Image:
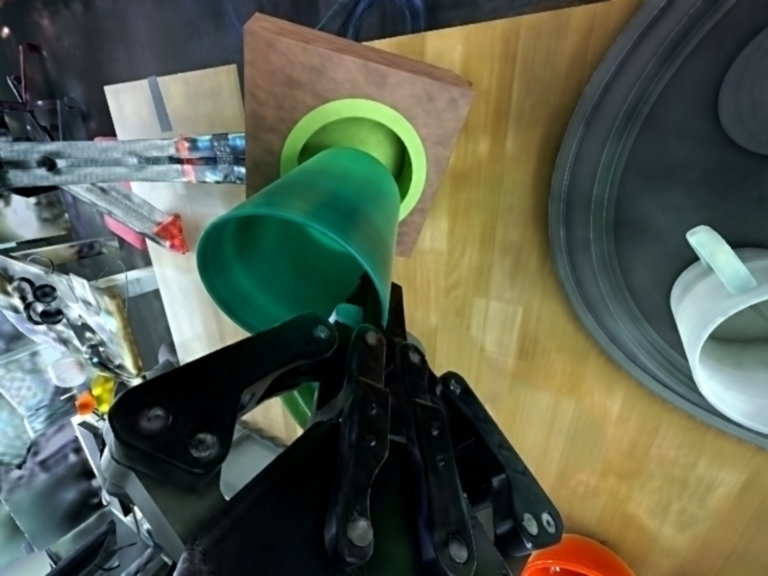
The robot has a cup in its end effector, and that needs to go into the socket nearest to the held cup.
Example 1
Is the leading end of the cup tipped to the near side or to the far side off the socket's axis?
far side
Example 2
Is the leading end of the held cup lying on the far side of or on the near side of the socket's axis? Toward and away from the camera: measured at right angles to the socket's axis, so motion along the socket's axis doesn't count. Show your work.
Leading end at [351, 196], socket at [355, 178]
Gap along the axis ≈ 10.8 mm
Pushed straight in, it lands at [350, 187]
Its miss has a component of 7.7 px to the far side
Scale that way ≈ 1.62 px/mm
Offset = 7.7 / 1.62 = 4.8 mm
Final answer: far side
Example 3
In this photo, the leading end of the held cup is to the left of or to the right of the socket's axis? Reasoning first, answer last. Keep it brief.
Leading end at [351, 196], socket at [355, 178]
Gap along the axis ≈ 10.8 mm
Pushed straight in, it lands at [350, 187]
Its miss has a component of 6.7 px left
Scale that way ≈ 1.74 px/mm
Offset = 6.7 / 1.74 = 3.9 mm
Final answer: left
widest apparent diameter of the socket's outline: 117 px
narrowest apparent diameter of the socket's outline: 110 px
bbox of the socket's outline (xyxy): [295, 116, 412, 227]
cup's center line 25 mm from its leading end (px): [337, 220]
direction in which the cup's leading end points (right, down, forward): [0.21, -0.67, 0.72]
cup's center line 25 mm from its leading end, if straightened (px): [355, 221]
